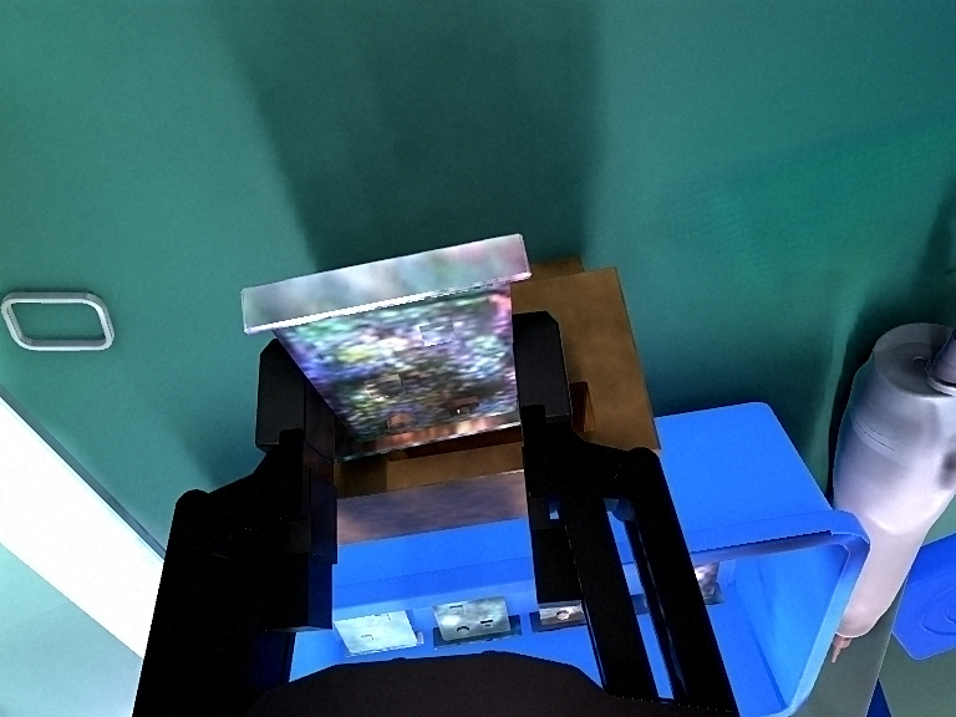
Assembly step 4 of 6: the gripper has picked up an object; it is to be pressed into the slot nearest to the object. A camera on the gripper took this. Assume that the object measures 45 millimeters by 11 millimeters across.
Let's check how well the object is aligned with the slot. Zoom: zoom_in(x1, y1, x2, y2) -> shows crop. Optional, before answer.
zoom_in(110, 70, 690, 650)
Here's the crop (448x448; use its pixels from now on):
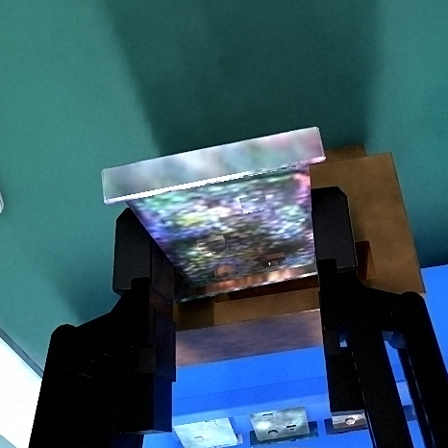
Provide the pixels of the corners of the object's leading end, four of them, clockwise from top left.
[170, 266], [328, 234], [336, 271], [175, 304]
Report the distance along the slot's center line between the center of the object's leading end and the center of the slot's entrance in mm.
5.1 mm
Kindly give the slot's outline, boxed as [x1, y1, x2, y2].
[212, 240, 376, 303]
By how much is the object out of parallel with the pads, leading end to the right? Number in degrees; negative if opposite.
0
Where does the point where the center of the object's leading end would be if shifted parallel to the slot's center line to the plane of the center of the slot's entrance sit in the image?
[255, 275]
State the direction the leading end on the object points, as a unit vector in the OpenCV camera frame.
[0.07, 0.37, 0.93]
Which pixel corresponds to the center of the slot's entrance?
[292, 271]
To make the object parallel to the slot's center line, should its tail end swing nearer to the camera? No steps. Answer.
no
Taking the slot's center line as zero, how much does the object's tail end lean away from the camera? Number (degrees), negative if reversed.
-4
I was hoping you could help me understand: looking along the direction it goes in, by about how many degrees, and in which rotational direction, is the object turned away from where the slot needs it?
3° counterclockwise
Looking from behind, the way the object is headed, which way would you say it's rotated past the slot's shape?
Counterclockwise.
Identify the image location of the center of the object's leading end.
[252, 269]
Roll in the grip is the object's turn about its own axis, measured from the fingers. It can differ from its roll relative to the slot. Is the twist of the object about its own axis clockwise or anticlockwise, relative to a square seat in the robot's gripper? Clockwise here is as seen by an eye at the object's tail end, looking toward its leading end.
anticlockwise
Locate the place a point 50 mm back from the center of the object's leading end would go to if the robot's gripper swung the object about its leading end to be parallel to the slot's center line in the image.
[217, 178]
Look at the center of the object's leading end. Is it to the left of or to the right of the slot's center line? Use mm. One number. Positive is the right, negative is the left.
-10.6
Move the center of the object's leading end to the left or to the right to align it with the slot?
right
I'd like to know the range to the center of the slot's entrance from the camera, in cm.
17.1 cm
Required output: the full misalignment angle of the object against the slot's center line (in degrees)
4°
